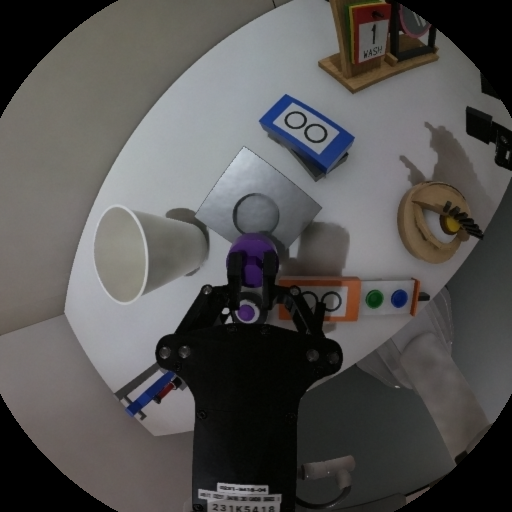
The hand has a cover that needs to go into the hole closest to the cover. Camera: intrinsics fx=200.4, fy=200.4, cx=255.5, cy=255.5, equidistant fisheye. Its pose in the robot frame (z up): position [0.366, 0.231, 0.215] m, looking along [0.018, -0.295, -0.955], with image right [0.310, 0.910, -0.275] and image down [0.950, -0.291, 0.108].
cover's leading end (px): (253, 255)
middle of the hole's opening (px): (255, 216)
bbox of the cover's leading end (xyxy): [229, 232, 276, 276]
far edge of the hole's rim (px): (254, 238)
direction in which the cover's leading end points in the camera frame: [0.01, -0.38, 0.93]
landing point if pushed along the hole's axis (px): (253, 244)
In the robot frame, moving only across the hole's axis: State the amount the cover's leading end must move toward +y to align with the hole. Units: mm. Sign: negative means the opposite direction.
11.6
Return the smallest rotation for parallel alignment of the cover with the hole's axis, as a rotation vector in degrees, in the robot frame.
[0, 0, 0]
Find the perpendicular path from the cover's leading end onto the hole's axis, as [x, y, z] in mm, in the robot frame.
[-22.5, 11.6, 6.6]
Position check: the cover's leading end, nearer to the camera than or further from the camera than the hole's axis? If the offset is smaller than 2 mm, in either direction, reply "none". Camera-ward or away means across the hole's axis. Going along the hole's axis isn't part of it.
further
